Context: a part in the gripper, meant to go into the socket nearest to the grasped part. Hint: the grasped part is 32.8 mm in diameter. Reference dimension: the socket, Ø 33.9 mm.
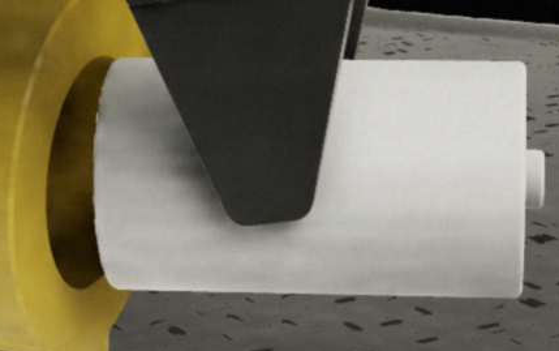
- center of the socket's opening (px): x=95, y=173
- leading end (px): x=113, y=173
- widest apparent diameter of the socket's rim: 235 px
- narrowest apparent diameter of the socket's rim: 89 px
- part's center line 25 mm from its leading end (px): x=286, y=176
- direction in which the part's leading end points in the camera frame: [-1.00, -0.02, 0.10]
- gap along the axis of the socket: 4 mm
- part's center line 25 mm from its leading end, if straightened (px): x=278, y=194
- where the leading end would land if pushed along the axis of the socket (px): x=87, y=170

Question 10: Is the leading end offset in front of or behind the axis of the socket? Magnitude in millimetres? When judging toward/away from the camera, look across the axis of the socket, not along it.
3 mm in front

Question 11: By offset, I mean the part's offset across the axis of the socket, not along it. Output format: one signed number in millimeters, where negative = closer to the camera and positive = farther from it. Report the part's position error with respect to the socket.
-3

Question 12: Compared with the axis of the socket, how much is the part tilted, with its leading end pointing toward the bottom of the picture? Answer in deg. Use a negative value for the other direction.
6.1

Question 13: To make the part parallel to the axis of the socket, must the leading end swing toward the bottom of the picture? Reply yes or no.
no

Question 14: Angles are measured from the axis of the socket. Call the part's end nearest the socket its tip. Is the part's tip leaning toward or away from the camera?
It's leaning toward the camera.

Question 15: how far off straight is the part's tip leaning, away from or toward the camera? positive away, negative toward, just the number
-10.2°

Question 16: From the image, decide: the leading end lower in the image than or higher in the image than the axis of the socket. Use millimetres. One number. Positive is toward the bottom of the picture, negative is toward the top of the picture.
0
